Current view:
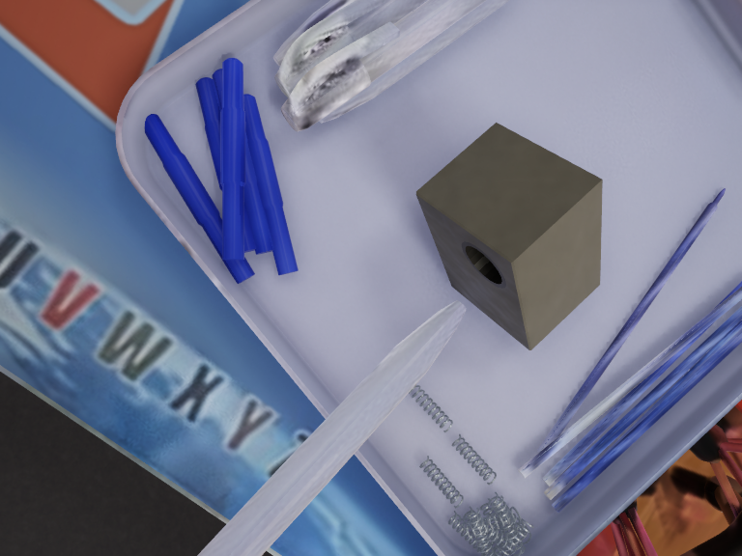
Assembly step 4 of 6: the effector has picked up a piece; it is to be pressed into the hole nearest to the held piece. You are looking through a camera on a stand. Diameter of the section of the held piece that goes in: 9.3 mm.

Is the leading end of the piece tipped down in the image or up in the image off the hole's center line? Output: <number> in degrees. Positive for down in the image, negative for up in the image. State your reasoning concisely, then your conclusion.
Leading end at (461, 305)
50 mm back along its center line: (314, 464)
If it were straight, that would be at (303, 449)
The difference has a component of 17.3 px down in the image
At about 4.5 px/mm, that's 17.3 / 4.5 = 3.8 mm
Its rear end leans asin(3.8 / 50) = 4° that way, so its leading end points up in the image
=> -4
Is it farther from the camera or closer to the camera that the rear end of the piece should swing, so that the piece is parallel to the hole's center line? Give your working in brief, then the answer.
Leading end at (461, 305)
50 mm back along its center line: (314, 464)
If it were straight, that would be at (303, 449)
The difference has a component of 2.8 px closer to the camera
At about 0.67 px/mm, that's 2.8 / 0.67 = 4.2 mm
Its rear end leans asin(4.2 / 50) = 5° that way, so its leading end points farther from the camera
=> Farther
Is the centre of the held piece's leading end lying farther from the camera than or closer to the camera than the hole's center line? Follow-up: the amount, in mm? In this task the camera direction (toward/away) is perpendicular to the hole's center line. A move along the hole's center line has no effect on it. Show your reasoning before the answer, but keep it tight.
Leading end at (461, 305), hole at (483, 265)
Gap along the axis ≈ 11.9 mm
Pushed straight in, it lands at (496, 272)
Its miss has a component of 4.1 px closer to the camera
Scale that way ≈ 1.22 px/mm
Offset = 4.1 / 1.22 = 3.4 mm
=> 3.4 mm closer
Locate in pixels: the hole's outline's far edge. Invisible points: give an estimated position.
(478, 270)
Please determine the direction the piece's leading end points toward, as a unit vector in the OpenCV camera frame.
[0.69, -0.69, 0.23]
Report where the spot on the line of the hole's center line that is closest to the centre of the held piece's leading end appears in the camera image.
(448, 296)
